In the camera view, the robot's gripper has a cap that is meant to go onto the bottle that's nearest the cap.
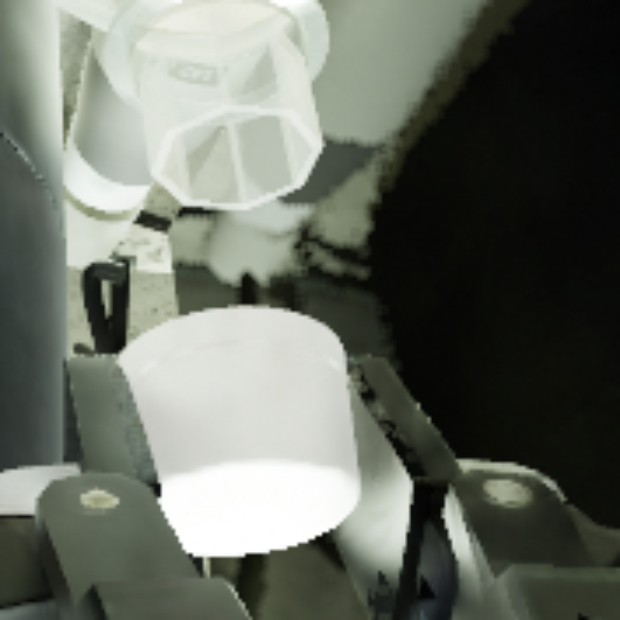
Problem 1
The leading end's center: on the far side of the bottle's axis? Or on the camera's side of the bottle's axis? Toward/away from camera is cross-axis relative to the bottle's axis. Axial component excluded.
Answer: far side

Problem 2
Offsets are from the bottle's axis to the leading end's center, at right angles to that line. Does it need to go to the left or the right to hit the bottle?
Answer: right

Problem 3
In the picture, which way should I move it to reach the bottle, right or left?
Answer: right
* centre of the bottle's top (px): (237, 160)
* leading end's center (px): (228, 368)
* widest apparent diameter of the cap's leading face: 232 px
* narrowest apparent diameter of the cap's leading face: 114 px
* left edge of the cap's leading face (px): (114, 382)
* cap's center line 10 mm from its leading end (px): (236, 439)
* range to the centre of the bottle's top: 18.5 cm
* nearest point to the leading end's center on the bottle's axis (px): (269, 356)
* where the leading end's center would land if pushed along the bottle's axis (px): (200, 172)
